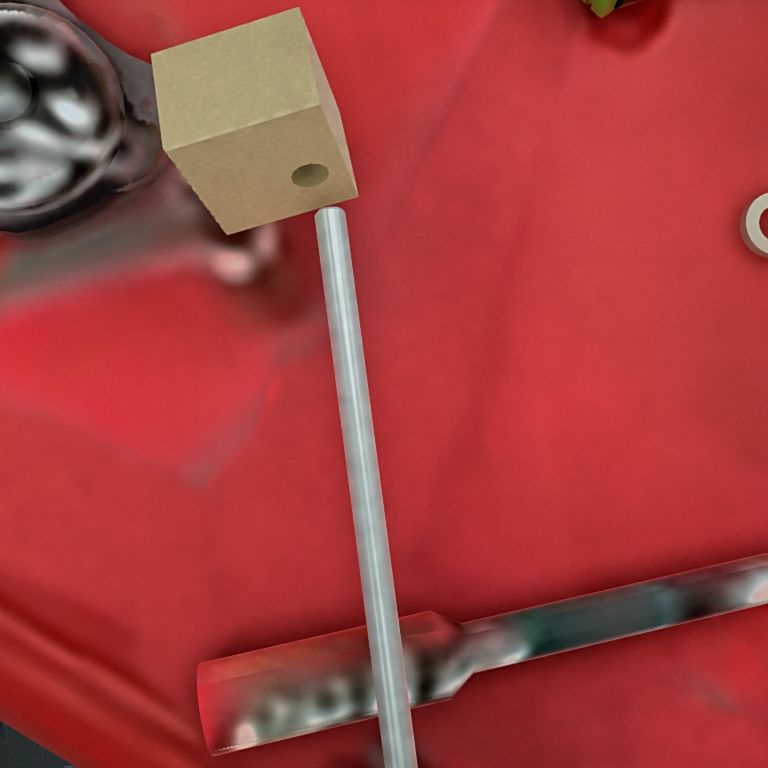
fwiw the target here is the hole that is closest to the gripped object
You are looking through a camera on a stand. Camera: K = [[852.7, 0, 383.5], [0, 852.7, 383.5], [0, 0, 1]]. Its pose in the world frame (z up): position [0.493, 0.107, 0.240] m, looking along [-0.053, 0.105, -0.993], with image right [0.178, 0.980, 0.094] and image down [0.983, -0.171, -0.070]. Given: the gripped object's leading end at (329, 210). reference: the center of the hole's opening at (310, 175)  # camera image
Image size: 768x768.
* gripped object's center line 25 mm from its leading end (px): (342, 318)
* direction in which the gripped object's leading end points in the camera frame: [-0.13, -0.99, 0.09]
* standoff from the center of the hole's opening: 0.97 cm
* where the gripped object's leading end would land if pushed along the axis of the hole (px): (322, 175)

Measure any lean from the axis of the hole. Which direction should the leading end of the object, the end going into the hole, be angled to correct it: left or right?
left

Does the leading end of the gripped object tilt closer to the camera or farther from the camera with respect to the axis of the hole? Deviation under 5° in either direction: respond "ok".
closer

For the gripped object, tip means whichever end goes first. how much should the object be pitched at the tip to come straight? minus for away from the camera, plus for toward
-17°

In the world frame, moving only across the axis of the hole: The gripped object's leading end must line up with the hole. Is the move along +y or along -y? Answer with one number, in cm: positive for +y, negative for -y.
-0.28

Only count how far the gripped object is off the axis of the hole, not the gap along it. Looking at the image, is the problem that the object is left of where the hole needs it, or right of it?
It's right of it.

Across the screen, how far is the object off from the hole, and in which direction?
2.7 mm to the right

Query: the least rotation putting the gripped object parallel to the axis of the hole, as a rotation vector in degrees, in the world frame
[-1, -17, 3]

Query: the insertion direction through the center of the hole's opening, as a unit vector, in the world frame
[-0.95, 0.00, -0.32]

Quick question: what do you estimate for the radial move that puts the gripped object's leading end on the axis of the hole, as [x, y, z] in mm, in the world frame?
[-0.2, -2.8, 0.5]

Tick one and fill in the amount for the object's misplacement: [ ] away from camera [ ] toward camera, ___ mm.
Away from camera, 0.8 mm

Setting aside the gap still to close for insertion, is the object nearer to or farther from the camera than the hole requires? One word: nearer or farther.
farther
